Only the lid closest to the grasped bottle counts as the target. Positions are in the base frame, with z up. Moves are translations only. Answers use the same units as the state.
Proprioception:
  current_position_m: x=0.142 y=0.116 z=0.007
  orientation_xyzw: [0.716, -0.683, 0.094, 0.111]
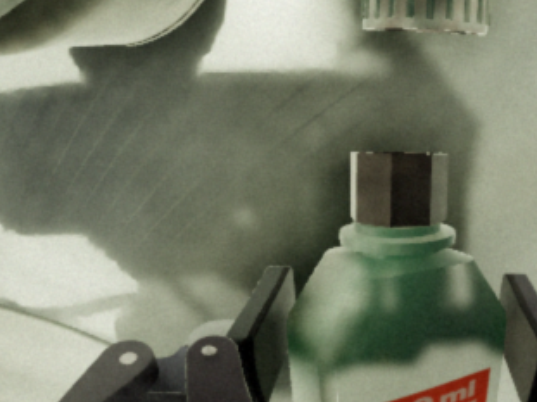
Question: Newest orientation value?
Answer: [0.716, -0.683, 0.094, 0.111]
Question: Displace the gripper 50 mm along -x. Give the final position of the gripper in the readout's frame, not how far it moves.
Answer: x=0.092 y=0.116 z=0.007
